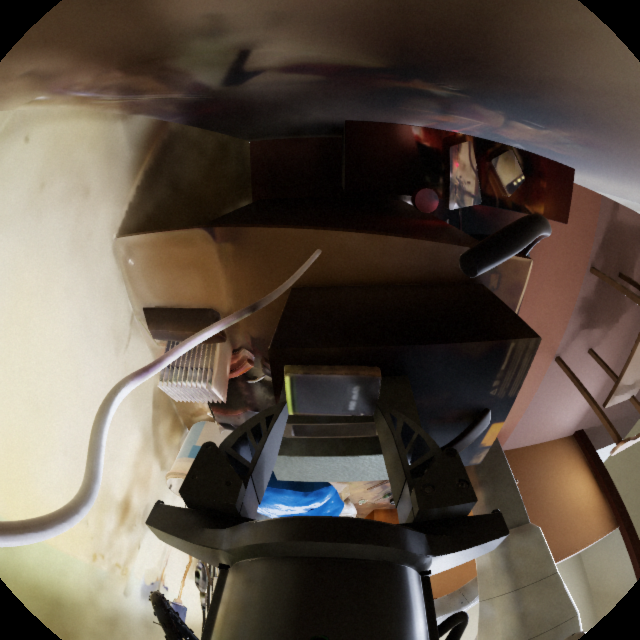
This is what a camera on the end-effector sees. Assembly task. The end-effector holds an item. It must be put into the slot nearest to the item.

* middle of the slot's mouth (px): (334, 430)
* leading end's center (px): (332, 413)
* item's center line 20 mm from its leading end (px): (331, 392)
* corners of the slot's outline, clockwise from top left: (292, 424), (377, 423), (379, 434), (290, 436)
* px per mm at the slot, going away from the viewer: 1.1
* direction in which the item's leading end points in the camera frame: [0.06, 0.86, 0.51]
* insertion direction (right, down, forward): [0.08, 0.87, 0.49]
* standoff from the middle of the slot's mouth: 20.7 mm
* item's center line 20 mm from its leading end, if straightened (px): (330, 391)
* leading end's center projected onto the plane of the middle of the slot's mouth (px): (334, 432)
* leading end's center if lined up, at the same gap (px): (332, 411)

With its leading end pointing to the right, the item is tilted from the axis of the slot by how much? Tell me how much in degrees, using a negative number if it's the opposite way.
-1

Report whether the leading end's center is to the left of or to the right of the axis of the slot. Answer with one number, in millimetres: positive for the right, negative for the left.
-0.4

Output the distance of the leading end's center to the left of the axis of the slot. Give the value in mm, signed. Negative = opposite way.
0.4
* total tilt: 2°
